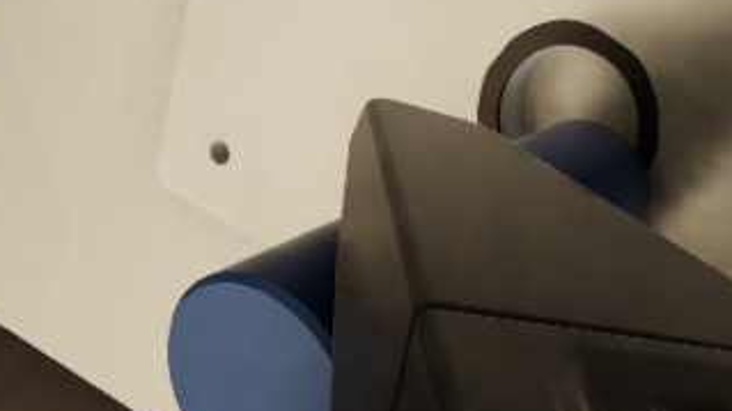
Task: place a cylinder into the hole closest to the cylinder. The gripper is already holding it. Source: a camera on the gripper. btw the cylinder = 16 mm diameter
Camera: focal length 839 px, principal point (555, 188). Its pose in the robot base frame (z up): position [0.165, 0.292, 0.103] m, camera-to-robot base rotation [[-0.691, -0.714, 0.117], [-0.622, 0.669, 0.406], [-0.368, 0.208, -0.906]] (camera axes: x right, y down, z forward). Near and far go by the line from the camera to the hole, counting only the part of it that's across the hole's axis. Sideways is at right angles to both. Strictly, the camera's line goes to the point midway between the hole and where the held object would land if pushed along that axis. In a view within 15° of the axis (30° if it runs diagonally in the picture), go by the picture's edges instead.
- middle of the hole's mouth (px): (565, 122)
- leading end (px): (584, 189)
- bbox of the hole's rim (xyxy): [497, 45, 638, 196]
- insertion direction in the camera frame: [0.37, -0.21, 0.91]
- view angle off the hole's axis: 22°
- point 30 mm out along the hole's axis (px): (431, 173)
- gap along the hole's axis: 1.5 mm
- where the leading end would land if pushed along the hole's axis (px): (589, 186)
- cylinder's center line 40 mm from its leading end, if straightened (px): (387, 311)

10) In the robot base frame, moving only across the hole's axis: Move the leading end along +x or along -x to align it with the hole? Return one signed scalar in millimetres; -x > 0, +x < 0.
-6.9

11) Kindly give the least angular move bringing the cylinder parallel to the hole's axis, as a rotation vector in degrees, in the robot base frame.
[6, -1, 0]

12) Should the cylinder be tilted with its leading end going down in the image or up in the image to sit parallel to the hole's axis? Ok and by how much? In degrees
down, 1°

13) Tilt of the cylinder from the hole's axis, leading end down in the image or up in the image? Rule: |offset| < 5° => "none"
none

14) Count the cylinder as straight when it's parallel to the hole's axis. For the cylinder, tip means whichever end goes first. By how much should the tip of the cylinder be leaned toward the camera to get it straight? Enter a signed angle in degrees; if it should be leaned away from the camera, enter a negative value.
-6°

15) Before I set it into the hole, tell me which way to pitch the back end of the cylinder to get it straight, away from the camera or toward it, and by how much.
Toward the camera by 6°

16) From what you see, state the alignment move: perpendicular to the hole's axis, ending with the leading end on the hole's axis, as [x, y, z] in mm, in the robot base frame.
[6.9, -3.4, 0.0]

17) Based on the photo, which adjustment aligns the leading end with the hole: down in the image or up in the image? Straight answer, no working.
up

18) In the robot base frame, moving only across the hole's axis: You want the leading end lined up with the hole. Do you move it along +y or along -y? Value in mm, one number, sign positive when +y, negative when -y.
-3.4
